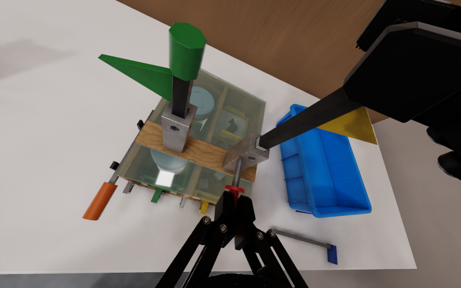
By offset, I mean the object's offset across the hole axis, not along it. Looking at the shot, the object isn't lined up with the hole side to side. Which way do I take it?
Right
